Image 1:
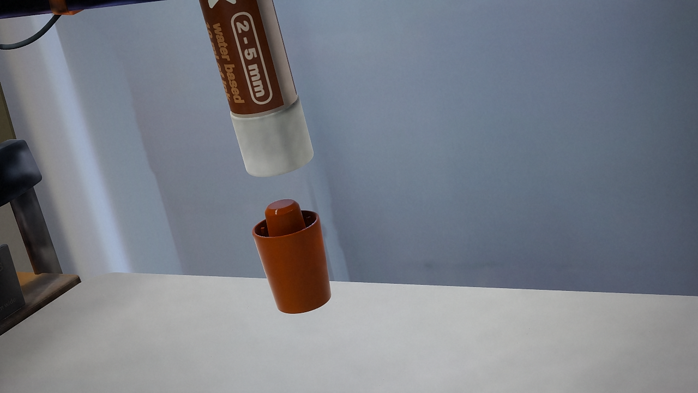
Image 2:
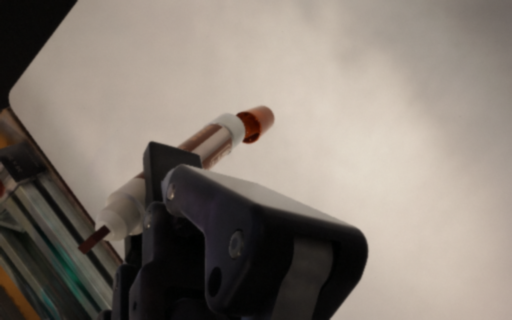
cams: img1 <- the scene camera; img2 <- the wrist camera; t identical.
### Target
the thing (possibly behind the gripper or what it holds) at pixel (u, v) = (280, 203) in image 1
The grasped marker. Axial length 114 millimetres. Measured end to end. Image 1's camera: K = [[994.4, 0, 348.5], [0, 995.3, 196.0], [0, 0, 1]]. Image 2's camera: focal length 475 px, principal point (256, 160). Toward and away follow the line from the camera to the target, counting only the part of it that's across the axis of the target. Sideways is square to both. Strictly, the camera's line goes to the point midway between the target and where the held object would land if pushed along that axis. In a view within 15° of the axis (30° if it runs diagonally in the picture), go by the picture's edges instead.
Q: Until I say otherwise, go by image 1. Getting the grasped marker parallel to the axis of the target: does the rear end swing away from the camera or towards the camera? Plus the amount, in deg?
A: 5° away
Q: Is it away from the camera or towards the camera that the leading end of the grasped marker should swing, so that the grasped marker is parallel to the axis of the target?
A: Towards
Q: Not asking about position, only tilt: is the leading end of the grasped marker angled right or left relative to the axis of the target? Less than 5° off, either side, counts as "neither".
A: neither
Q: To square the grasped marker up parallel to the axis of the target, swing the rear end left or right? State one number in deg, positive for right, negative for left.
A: 2
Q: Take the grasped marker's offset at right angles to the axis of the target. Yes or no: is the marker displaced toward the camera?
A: No
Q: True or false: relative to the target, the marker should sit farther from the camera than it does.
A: False
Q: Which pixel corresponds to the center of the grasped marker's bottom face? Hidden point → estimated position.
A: (280, 162)
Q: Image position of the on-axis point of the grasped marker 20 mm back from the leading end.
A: (260, 90)
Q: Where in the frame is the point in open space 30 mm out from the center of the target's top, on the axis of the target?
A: (253, 92)
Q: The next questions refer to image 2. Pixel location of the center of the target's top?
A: (241, 130)
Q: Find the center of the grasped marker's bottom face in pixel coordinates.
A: (229, 129)
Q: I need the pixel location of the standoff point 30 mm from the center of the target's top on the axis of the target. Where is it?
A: (214, 147)
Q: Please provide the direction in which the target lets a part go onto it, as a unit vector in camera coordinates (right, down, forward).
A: [0.41, -0.32, 0.86]
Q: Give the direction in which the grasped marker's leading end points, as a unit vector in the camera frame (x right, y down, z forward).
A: [0.34, -0.37, 0.87]
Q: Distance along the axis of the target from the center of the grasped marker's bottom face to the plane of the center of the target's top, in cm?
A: 1.02 cm
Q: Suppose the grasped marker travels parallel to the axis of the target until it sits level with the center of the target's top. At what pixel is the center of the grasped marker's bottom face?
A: (238, 124)
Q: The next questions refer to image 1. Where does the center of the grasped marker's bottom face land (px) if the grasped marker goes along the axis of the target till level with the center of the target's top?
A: (289, 198)
